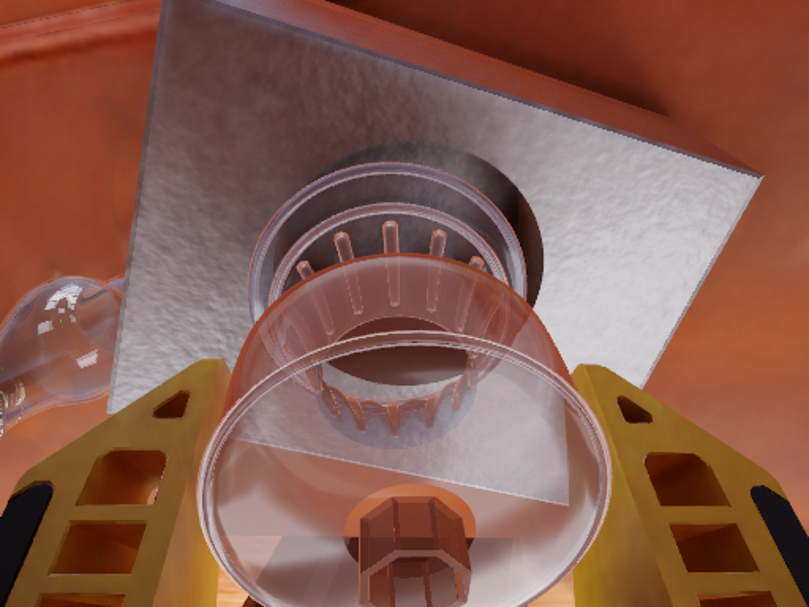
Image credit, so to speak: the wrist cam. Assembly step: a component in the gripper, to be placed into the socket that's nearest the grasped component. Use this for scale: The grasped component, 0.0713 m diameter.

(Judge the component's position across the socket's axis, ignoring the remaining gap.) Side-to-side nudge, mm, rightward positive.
6.1 mm
